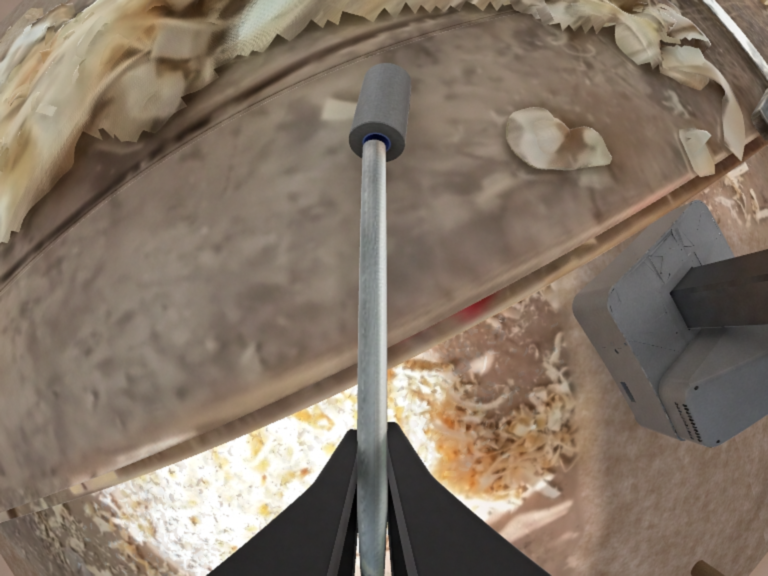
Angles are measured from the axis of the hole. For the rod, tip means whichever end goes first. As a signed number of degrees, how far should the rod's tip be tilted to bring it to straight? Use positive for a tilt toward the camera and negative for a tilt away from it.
-2°
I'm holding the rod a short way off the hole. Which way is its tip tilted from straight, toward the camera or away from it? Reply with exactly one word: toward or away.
toward
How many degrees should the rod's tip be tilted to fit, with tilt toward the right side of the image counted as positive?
6°
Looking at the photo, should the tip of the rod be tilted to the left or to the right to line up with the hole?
To the right.
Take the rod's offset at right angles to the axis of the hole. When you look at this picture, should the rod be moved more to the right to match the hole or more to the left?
right
